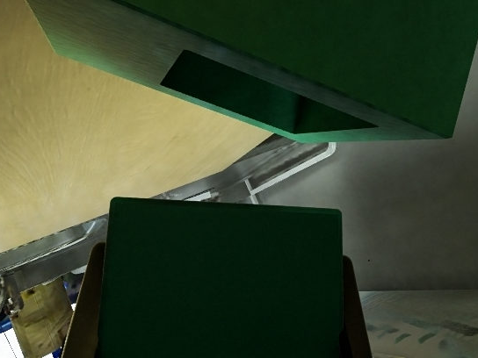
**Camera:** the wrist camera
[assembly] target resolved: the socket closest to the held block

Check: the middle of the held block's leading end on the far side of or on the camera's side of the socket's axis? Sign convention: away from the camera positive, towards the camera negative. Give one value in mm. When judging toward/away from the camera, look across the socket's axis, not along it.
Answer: -5.4

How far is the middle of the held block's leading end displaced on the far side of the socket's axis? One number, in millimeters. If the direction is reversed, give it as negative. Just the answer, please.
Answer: -5.4

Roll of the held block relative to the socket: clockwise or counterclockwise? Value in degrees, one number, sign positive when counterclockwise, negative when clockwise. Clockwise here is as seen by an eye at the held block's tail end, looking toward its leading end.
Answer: 11

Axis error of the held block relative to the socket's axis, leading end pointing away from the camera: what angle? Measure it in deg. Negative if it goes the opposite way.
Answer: 7

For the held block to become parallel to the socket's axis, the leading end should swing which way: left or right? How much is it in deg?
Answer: 14 degrees right

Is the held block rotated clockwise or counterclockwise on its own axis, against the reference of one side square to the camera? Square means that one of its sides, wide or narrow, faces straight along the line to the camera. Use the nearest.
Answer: Clockwise

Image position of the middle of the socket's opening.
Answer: (253, 102)

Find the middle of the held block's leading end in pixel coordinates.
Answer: (220, 208)

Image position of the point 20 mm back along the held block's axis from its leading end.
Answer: (216, 284)

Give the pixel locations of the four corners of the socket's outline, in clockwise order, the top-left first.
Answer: (184, 48), (381, 127), (293, 134), (157, 84)

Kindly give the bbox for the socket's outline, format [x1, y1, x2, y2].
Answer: [157, 48, 381, 134]

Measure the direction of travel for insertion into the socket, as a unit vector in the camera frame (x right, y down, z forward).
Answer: [0.30, -0.95, 0.09]

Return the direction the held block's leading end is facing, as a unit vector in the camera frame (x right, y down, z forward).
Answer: [0.05, -0.98, 0.20]

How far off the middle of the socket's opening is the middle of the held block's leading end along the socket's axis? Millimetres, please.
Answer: 32.0 mm

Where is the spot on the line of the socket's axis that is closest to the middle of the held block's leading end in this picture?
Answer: (220, 207)

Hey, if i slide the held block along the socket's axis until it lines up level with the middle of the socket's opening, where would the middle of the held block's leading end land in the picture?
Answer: (254, 98)

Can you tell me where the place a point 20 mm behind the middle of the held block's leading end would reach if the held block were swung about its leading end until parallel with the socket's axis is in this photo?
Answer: (197, 279)
